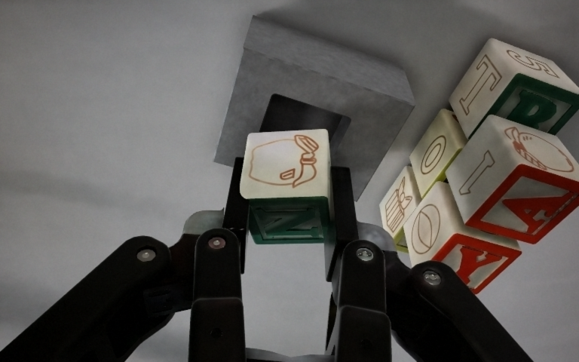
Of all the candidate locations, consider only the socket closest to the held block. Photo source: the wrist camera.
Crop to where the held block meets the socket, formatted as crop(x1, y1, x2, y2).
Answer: crop(140, 20, 380, 260)
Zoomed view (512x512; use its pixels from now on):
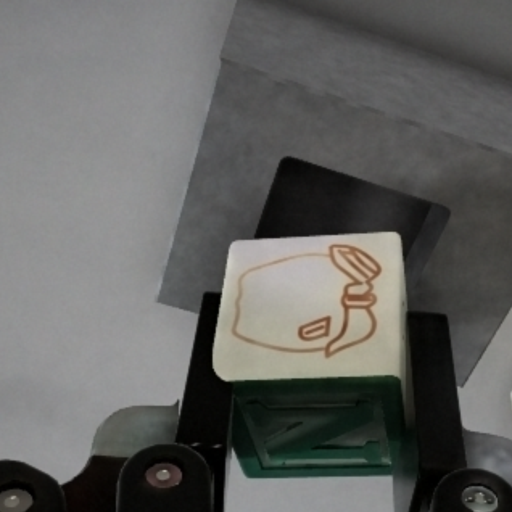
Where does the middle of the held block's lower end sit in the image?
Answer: (324, 290)
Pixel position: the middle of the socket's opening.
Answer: (339, 253)
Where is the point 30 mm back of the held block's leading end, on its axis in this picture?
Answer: (316, 431)
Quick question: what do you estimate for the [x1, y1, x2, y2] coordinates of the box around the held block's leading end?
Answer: [228, 227, 410, 343]
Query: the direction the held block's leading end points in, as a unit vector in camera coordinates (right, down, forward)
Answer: [0.05, -0.80, 0.60]
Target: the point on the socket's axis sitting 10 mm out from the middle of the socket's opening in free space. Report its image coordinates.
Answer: (337, 286)
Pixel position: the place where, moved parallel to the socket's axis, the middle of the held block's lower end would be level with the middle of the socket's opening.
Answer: (326, 273)
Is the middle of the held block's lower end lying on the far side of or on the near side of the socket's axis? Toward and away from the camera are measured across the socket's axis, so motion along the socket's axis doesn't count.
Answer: far side
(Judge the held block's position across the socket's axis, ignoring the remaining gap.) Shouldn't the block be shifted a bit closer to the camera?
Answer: Yes
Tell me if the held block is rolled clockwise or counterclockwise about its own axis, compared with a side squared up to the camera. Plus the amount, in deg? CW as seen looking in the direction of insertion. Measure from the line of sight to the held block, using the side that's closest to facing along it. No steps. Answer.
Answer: counterclockwise, 10°
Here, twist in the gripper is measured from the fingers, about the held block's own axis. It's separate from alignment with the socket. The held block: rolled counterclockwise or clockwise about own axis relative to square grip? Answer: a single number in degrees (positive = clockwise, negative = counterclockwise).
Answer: -13
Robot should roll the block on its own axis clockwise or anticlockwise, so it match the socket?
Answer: clockwise
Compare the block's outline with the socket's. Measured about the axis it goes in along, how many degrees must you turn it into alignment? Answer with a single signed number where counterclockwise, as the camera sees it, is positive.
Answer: -26 degrees
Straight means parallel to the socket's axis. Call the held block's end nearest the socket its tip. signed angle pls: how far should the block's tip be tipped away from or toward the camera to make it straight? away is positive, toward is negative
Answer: +12°
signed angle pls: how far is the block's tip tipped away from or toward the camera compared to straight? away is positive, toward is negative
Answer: -12°
